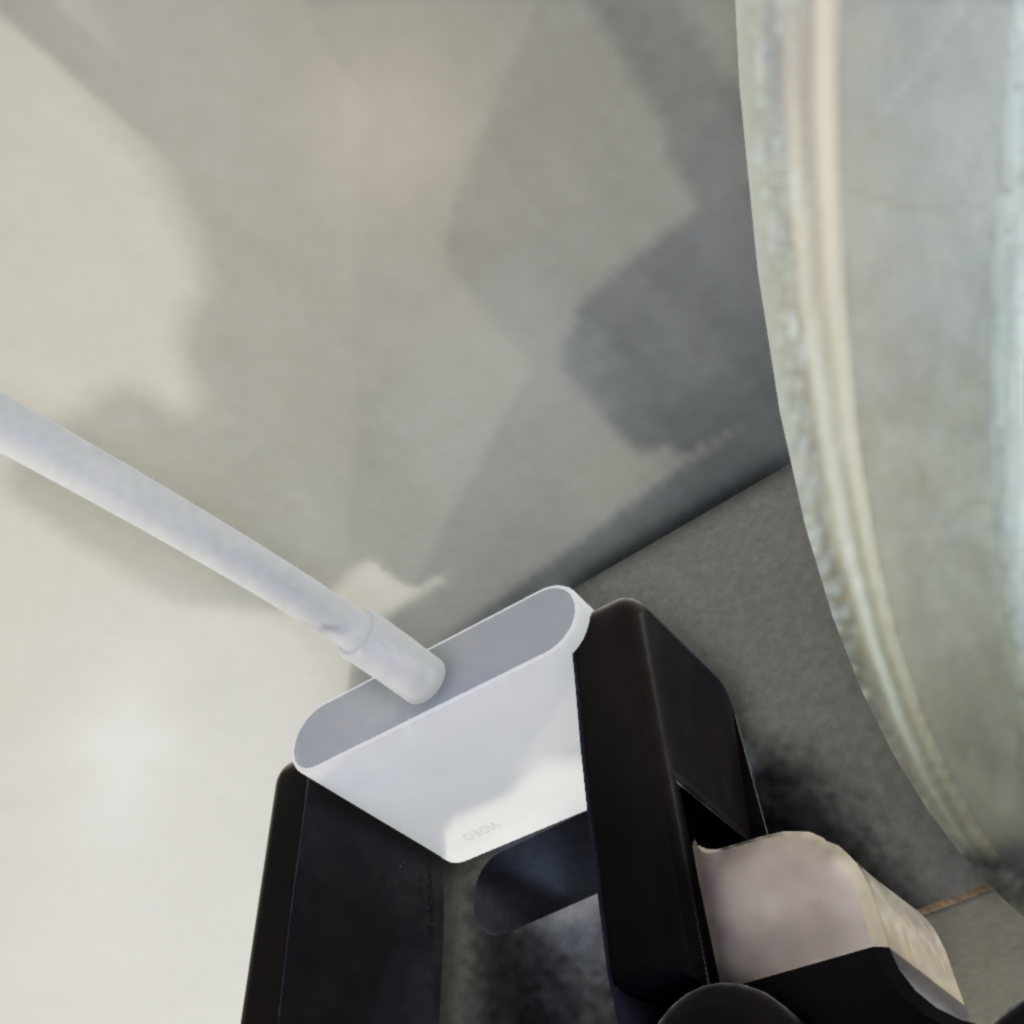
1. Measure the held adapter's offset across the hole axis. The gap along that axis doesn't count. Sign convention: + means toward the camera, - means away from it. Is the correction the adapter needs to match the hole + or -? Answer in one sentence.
The correction is +.
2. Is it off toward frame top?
Yes
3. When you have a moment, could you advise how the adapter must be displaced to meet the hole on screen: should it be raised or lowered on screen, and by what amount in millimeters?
Lowered, 2.6 mm
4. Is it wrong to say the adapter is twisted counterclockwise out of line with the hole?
Yes
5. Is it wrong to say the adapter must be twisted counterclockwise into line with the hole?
No
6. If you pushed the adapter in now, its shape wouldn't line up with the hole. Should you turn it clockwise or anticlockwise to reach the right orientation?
Turn it anticlockwise.
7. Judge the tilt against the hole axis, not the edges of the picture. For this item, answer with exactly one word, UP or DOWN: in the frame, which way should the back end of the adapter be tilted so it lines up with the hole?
DOWN
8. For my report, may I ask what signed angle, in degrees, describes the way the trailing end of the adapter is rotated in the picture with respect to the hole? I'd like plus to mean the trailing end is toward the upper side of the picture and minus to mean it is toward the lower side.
+2°
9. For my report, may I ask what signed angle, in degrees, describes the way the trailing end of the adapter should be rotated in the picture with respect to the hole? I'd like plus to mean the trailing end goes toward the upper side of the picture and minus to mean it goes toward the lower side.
-2°
